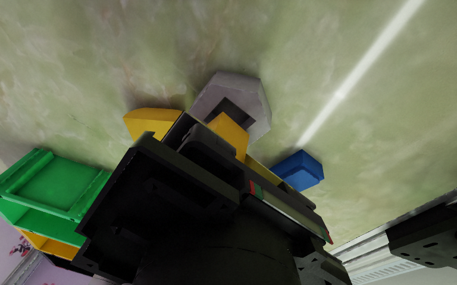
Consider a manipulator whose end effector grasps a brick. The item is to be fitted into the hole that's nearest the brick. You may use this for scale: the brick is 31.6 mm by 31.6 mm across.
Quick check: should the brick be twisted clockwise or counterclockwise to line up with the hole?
counterclockwise
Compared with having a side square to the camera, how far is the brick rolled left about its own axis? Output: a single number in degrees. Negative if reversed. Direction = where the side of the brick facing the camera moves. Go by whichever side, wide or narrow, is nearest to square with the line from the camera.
-27
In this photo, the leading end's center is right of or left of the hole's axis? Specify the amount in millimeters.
0 mm
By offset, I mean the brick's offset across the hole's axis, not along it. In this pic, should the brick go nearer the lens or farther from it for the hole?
Nearer
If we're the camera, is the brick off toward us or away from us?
away from us
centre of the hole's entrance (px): [228, 120]
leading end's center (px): [224, 132]
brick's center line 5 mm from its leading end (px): [223, 136]
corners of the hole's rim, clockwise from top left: [224, 96], [256, 120], [232, 141], [203, 120]
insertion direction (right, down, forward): [0.19, -0.67, 0.72]
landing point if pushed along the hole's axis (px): [225, 130]
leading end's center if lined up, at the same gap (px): [228, 122]
